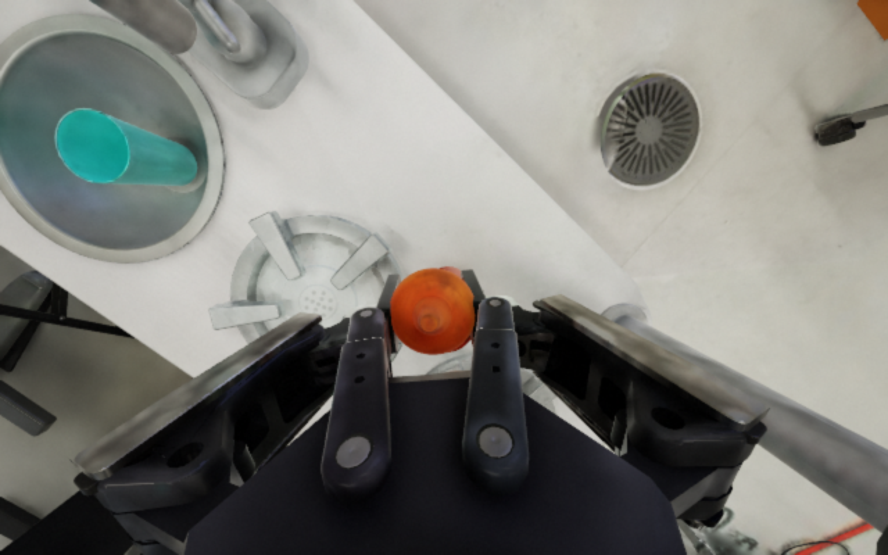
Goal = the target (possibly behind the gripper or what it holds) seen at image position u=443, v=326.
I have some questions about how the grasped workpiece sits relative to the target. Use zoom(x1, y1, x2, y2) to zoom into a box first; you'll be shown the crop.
zoom(350, 200, 560, 410)
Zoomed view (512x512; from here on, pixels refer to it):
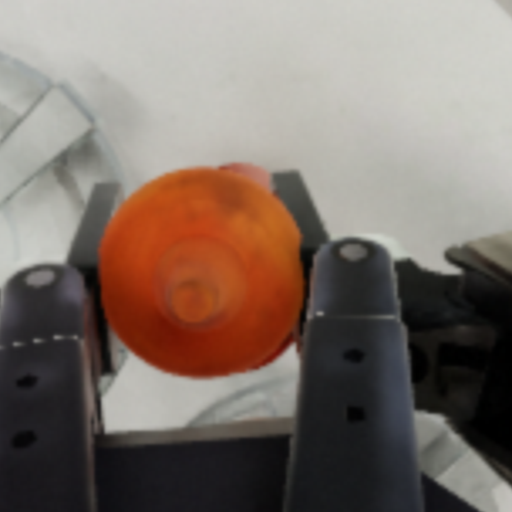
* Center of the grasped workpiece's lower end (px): [202, 272]
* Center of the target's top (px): [228, 308]
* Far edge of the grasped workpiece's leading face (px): [206, 377]
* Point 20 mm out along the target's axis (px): [232, 347]
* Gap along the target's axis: 27 mm
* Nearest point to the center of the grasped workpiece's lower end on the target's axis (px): [233, 363]
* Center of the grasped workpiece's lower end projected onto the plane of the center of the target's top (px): [203, 232]

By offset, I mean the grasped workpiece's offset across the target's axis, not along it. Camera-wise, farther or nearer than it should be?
Nearer

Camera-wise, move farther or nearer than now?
Farther

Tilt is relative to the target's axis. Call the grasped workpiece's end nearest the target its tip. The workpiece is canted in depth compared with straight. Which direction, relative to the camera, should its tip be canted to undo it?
Toward the camera

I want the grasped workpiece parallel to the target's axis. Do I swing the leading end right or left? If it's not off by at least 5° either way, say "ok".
ok

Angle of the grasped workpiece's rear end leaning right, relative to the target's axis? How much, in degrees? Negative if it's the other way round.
1
